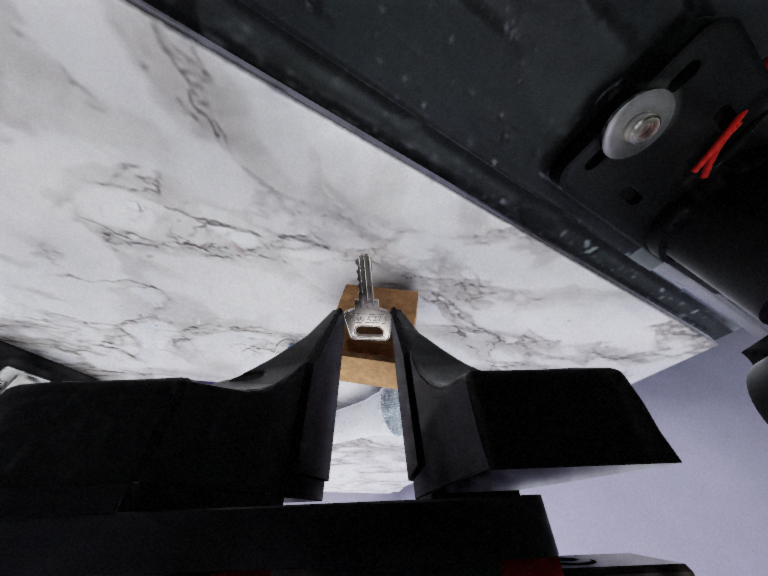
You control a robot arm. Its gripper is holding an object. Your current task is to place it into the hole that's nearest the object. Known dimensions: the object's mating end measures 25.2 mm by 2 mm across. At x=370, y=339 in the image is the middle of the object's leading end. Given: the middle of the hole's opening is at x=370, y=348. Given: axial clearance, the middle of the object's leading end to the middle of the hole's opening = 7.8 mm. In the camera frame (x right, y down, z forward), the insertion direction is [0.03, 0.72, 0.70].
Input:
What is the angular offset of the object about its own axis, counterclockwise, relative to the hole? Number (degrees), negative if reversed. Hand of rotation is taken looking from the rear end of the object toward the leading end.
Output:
5
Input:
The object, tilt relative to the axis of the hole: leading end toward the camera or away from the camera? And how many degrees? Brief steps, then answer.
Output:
Leading end at x=370, y=339
50 mm back along its center line: x=363, y=256
If it were straight, that would be at x=362, y=269
The difference has a component of 15.3 px away from the camera
At about 1.43 px/mm, that's 15.3 / 1.43 = 10.7 mm
Its rear end leans asin(10.7 / 50) = 12° that way, so its leading end points toward the camera
So: toward, 12°
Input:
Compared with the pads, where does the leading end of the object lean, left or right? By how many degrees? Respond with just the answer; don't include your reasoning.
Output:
right, 1°
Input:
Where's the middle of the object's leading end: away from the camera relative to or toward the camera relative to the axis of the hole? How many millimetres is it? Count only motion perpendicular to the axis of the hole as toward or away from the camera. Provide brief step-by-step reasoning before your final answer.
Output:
Leading end at x=370, y=339, hole at x=370, y=348
Gap along the axis ≈ 7.8 mm
Pushed straight in, it lands at x=370, y=347
Its miss has a component of 0.8 px away from the camera
Scale that way ≈ 1.49 px/mm
Offset = 0.8 / 1.49 = 0.5 mm
So: away, 0.5 mm
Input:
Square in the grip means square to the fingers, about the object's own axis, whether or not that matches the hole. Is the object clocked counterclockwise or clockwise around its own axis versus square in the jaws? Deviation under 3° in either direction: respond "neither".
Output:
clockwise
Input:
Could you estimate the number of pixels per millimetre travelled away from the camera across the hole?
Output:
1.5
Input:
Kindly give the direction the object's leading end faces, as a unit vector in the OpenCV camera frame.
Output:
[0.04, 0.85, 0.53]
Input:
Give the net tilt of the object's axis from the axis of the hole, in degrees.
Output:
12°
